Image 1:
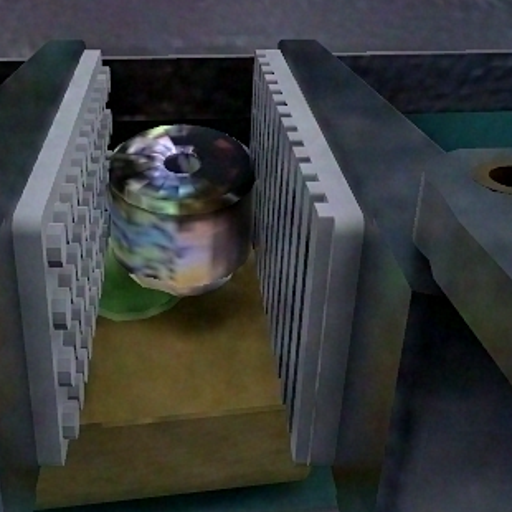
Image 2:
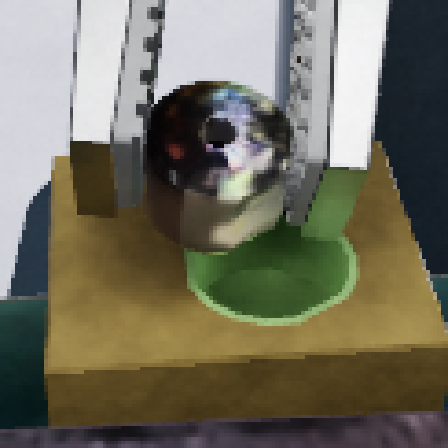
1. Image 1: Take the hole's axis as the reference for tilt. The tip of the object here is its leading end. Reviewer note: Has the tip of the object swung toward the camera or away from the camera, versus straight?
The tip has swung 15° toward the camera.
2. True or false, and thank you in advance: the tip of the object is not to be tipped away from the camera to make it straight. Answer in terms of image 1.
False
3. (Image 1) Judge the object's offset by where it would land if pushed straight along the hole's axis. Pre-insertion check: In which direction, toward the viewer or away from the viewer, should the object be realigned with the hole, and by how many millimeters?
Away from the viewer, 4.3 mm
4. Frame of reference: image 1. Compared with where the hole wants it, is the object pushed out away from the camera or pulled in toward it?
Pulled in
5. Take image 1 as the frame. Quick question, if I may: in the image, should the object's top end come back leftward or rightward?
It should come back 6° rightward.
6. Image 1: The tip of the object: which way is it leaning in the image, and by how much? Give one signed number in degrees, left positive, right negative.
-6°
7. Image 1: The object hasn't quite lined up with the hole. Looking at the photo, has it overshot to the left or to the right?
It has overshot to the right.
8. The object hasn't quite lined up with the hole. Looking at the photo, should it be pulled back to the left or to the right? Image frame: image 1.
It should be pulled back to the left.
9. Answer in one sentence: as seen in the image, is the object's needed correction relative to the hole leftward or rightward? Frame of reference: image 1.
Its needed correction is leftward.
